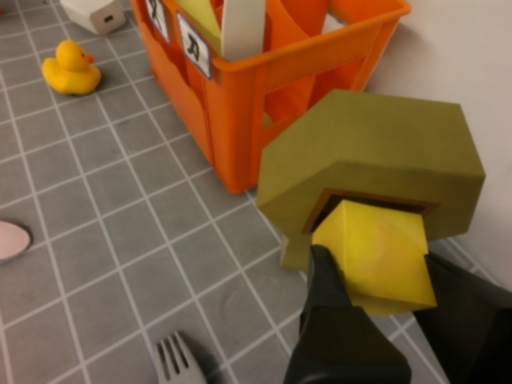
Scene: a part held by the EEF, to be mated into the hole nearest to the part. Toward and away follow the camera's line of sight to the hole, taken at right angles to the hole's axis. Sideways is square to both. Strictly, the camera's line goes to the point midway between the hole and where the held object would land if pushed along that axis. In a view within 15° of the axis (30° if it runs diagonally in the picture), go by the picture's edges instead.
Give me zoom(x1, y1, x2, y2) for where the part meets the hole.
zoom(250, 120, 450, 320)
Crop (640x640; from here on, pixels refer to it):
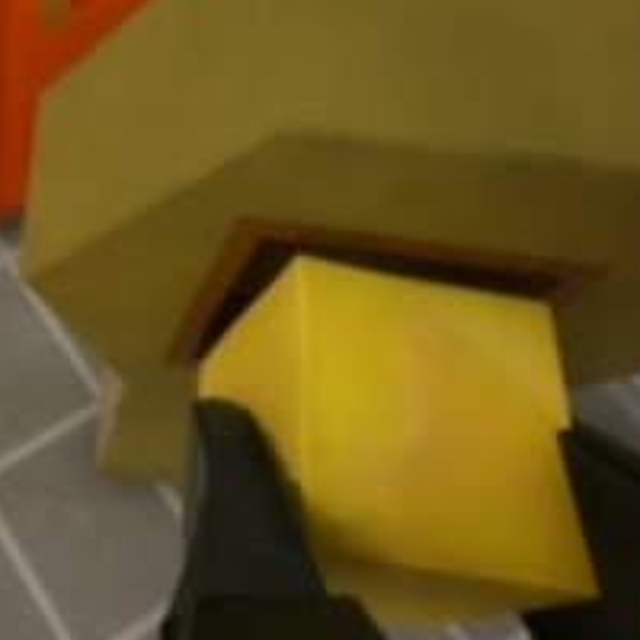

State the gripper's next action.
Roll the part 7.0 degrees counterclockwise, as seen from its tail end. Shift the part 2 mm to the far side. Then slide it straight in.

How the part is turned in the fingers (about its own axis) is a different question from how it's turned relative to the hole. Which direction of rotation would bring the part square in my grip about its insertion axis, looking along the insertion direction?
Counterclockwise

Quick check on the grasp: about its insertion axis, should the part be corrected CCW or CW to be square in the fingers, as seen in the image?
CCW

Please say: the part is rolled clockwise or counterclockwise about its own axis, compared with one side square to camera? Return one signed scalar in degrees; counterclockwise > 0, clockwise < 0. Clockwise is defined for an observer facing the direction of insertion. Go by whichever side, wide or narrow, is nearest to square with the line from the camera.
-30.3

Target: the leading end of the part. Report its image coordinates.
[357, 331]

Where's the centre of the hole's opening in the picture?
[356, 322]

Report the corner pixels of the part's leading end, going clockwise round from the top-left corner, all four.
[297, 251], [558, 300], [403, 393], [196, 356]

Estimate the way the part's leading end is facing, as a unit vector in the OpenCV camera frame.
[0.11, -0.86, 0.51]

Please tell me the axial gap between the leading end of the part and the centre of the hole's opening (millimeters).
3 mm

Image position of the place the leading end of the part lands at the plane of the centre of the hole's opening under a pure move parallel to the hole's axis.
[356, 315]

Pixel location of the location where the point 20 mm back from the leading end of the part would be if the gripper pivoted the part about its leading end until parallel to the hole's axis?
[370, 473]

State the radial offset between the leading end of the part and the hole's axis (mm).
2 mm
